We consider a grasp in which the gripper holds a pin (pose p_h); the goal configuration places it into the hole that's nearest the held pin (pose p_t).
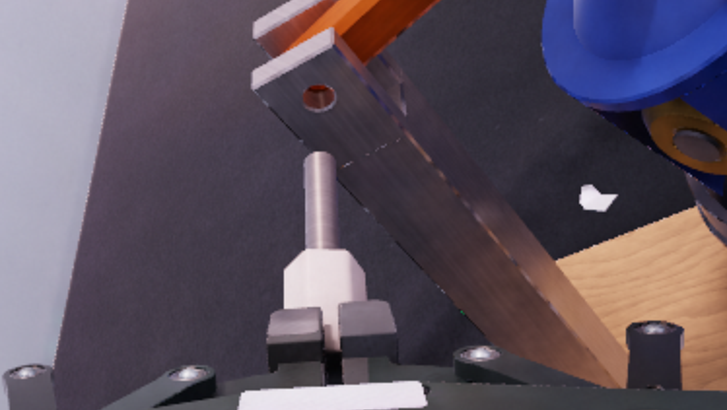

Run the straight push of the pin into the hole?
Yes. It's lined up and straight, so slide it straight in.
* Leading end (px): [319, 159]
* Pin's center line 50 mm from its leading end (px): [327, 375]
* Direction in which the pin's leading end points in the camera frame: [0.04, -0.74, 0.67]
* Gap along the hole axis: 18.2 mm
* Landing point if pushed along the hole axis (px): [318, 97]
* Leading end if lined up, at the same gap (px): [320, 160]
